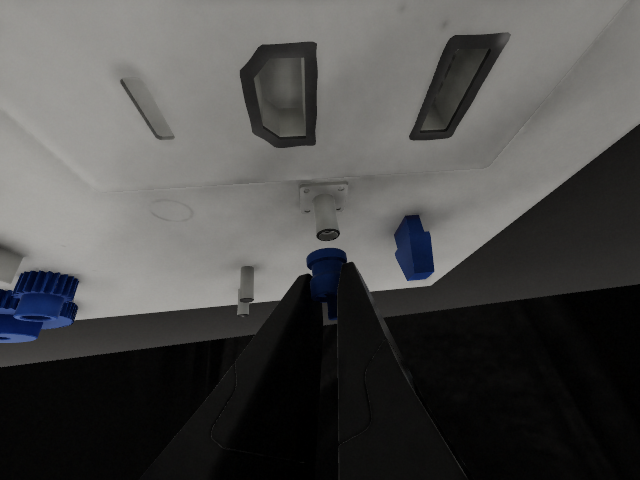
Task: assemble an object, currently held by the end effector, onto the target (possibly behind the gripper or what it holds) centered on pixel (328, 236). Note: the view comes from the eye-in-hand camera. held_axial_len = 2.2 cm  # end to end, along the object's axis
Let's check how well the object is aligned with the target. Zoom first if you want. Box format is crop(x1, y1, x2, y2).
crop(260, 190, 420, 350)
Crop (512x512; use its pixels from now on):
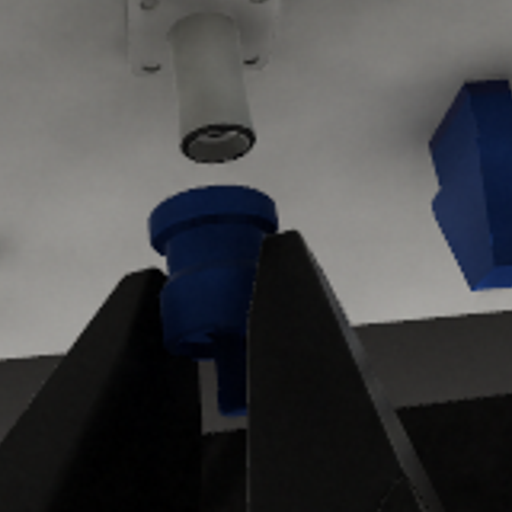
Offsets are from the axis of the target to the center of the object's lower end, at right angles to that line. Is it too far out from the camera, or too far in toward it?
Too far out from the camera, 4.5 mm.
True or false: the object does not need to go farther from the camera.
True
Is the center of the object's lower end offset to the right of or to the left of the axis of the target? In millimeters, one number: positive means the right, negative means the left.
-1.7
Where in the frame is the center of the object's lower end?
(211, 211)
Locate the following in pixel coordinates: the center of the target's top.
(218, 147)
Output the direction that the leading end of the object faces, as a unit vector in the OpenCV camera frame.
[-0.10, -0.88, 0.46]
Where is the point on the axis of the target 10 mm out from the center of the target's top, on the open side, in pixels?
(230, 230)
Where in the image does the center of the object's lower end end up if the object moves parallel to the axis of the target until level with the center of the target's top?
(205, 167)
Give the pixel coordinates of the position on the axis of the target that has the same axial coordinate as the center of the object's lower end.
(224, 192)
